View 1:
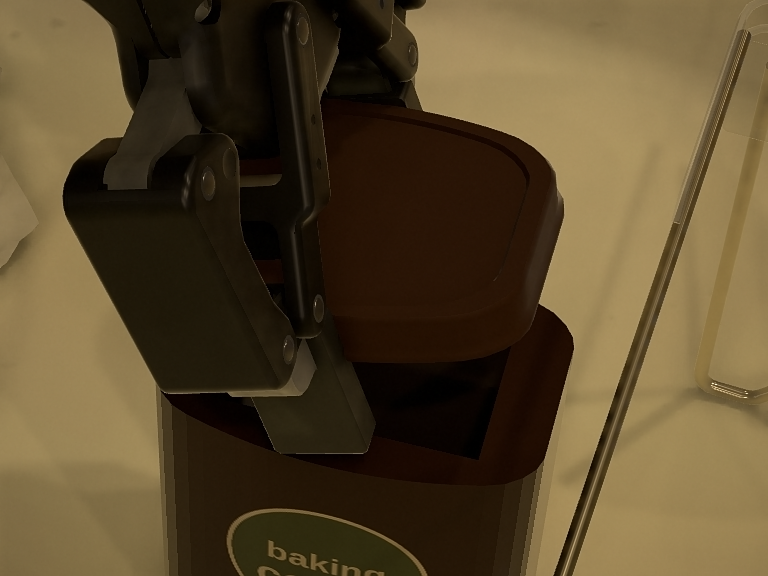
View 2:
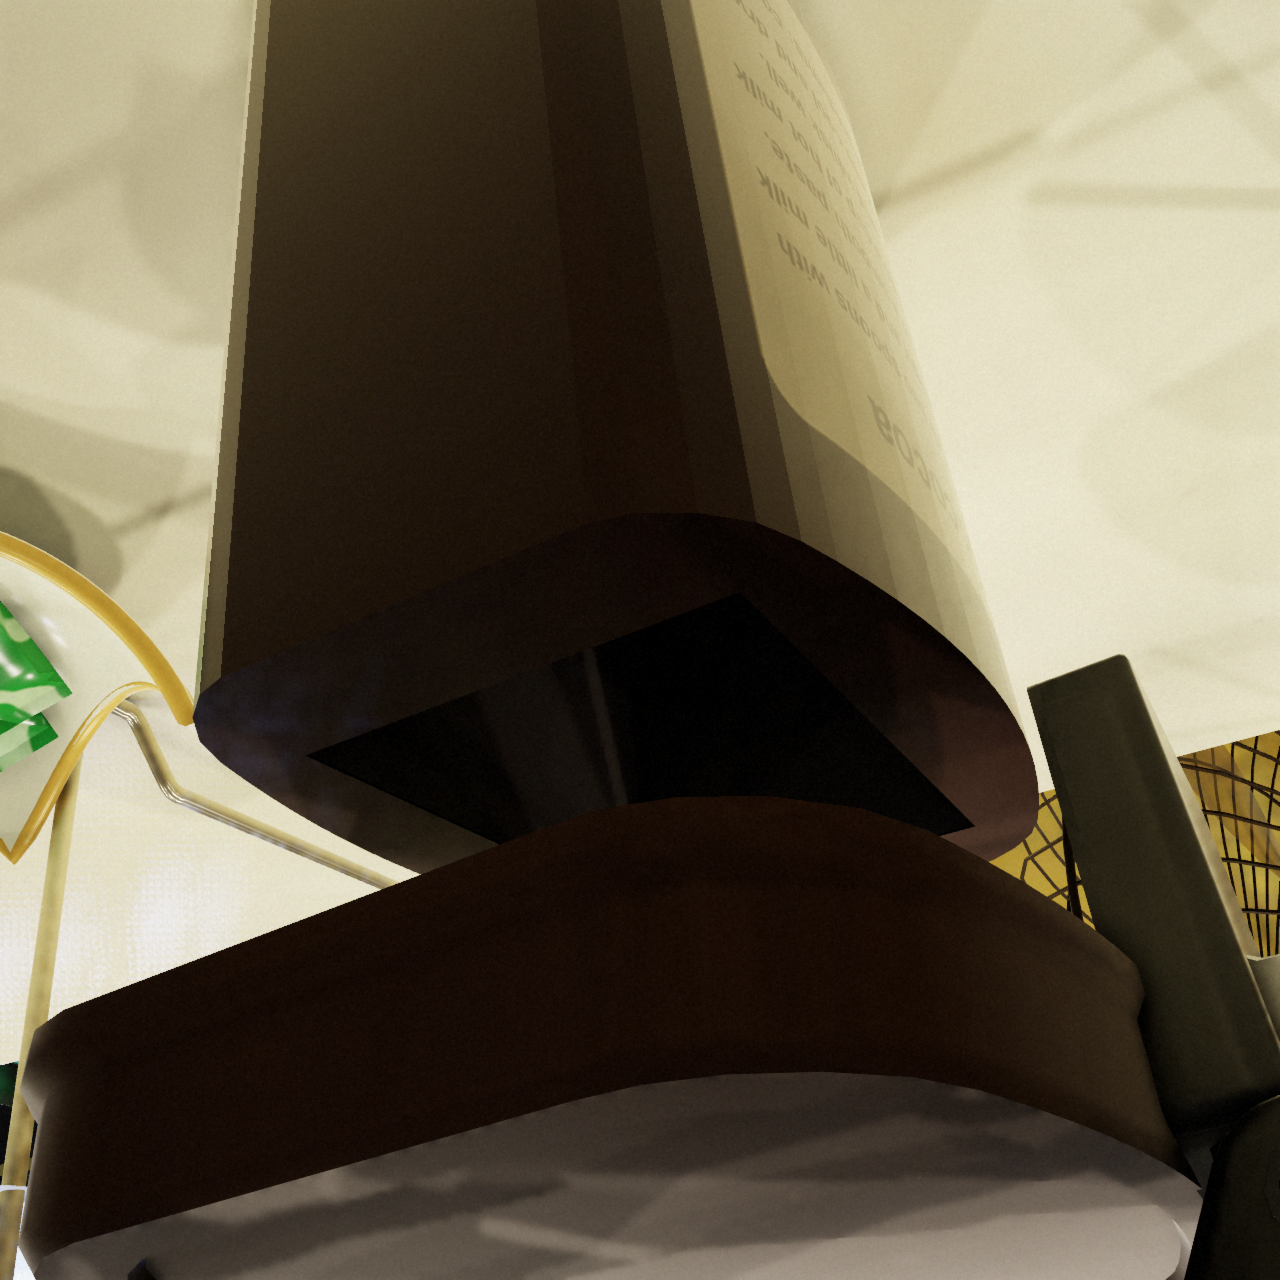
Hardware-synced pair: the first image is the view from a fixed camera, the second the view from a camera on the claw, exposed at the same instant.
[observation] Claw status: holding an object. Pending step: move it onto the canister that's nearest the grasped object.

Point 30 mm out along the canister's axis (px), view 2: [726, 1108]
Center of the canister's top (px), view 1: [366, 357]
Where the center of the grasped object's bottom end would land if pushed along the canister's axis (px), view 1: [329, 334]
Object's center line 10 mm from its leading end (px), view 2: [741, 1262]
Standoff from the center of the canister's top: 32.9 mm
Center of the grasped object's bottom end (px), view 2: [724, 1125]
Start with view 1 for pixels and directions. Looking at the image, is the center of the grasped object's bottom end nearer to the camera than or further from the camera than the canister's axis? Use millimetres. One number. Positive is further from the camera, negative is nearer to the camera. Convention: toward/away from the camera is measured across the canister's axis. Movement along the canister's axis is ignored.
+6.4
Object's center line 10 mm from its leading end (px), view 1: [329, 210]
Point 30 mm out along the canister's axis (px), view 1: [371, 274]
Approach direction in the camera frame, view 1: [-0.04, 0.64, 0.77]
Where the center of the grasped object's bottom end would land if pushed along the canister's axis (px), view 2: [676, 750]
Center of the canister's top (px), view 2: [685, 795]
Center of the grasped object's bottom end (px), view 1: [333, 242]
